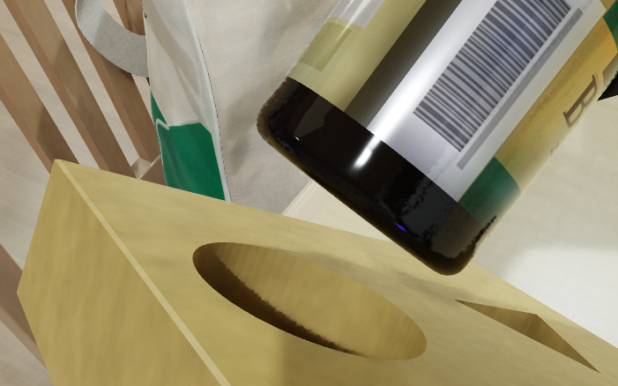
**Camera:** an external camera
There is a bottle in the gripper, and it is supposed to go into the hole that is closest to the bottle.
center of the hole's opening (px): [314, 295]
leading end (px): [351, 206]
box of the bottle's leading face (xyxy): [252, 130, 447, 281]
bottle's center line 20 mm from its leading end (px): [417, 120]
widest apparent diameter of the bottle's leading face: 247 px
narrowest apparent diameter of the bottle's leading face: 5 px
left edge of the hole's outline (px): [198, 247]
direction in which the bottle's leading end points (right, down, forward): [-0.61, 0.79, 0.10]

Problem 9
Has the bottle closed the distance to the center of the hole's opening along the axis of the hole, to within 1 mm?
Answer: no
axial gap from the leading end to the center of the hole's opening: 19 mm
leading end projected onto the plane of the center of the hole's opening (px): [314, 295]
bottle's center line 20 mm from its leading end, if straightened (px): [394, 105]

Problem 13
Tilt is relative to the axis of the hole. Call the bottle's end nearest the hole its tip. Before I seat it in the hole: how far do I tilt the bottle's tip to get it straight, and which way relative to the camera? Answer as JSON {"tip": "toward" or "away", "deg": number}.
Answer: {"tip": "away", "deg": 7}

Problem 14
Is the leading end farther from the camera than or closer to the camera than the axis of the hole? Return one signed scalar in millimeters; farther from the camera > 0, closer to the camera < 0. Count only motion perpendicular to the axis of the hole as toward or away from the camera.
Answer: 0

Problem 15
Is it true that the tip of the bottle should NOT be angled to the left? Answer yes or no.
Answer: yes

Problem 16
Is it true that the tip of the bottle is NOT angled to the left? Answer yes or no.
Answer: no
